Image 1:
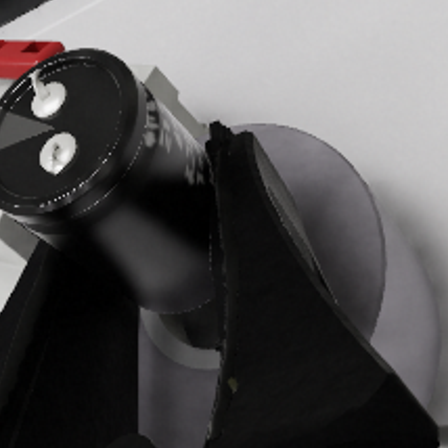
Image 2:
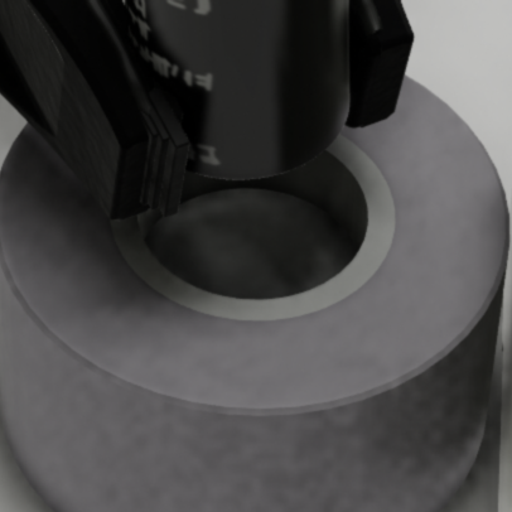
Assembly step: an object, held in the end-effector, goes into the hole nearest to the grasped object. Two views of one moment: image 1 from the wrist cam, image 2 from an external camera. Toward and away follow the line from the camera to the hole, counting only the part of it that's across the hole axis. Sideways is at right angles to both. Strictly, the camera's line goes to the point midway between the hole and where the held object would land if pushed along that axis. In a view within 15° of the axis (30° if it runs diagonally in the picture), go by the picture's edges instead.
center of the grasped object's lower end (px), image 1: x=182, y=238
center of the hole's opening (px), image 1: x=219, y=270
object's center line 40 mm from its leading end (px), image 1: x=66, y=136
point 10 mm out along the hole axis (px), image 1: x=196, y=250
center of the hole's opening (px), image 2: x=252, y=212
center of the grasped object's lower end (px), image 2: x=241, y=109
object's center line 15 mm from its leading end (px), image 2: x=237, y=22
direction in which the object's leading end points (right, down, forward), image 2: [-0.01, 0.66, 0.75]
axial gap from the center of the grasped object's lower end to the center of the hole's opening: 18.2 mm
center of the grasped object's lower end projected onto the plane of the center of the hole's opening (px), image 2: x=237, y=205
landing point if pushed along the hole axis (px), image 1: x=226, y=277
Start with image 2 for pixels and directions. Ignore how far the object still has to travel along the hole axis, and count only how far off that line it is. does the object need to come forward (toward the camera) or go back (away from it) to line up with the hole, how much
forward, 1.1 mm
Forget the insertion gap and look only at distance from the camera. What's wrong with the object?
Too far from the camera.
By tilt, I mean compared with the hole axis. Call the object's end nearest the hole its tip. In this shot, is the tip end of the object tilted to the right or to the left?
It's tilted to the right.
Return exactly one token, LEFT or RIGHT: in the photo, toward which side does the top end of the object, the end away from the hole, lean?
LEFT
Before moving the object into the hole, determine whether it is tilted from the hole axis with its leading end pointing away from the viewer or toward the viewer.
toward
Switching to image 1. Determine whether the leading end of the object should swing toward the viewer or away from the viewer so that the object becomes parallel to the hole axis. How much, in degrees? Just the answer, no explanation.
toward, 4.0 degrees
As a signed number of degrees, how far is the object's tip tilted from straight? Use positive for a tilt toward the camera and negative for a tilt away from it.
-4.0°
